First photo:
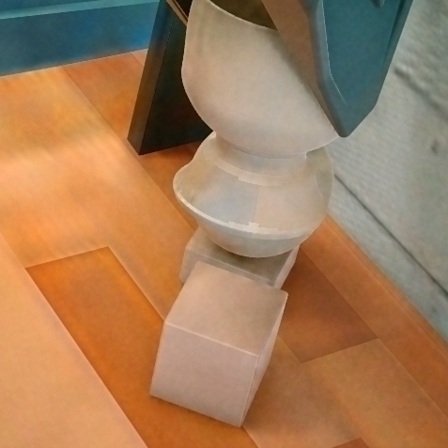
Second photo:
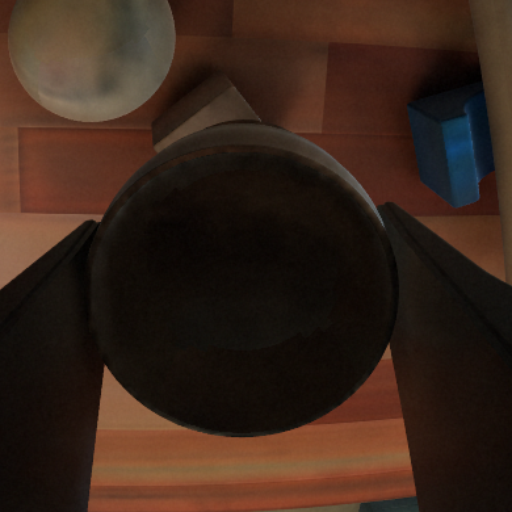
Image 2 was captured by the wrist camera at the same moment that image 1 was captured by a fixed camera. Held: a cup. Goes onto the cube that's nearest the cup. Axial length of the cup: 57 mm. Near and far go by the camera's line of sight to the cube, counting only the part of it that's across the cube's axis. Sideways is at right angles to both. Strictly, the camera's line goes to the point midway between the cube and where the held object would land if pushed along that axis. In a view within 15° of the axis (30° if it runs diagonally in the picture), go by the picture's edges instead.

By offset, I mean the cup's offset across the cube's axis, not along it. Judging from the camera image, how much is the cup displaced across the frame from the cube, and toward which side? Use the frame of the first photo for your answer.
1.0 mm toward the left
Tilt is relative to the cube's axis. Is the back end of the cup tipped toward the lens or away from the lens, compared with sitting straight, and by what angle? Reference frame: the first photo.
Away from the lens, 11°
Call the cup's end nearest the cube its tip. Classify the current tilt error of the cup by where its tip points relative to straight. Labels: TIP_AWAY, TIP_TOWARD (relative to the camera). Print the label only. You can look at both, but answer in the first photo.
TIP_TOWARD
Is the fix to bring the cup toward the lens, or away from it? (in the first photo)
Away from the lens, 1.1 mm.
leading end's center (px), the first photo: (249, 201)
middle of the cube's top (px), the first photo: (227, 306)
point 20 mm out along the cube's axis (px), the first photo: (240, 253)
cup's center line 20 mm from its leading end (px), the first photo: (263, 134)
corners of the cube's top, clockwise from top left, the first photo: (198, 258), (289, 292), (258, 356), (162, 320)
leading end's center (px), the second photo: (244, 209)
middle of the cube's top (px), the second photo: (223, 155)
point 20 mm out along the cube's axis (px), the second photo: (233, 177)
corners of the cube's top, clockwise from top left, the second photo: (151, 146), (233, 84), (293, 165), (214, 223)
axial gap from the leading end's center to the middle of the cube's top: 39.1 mm
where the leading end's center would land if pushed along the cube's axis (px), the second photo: (224, 161)
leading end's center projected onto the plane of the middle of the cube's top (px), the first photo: (223, 307)
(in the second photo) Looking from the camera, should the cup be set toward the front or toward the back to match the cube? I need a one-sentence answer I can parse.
It should be set toward the front.
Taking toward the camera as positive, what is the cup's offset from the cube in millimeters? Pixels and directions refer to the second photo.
-1.4 mm
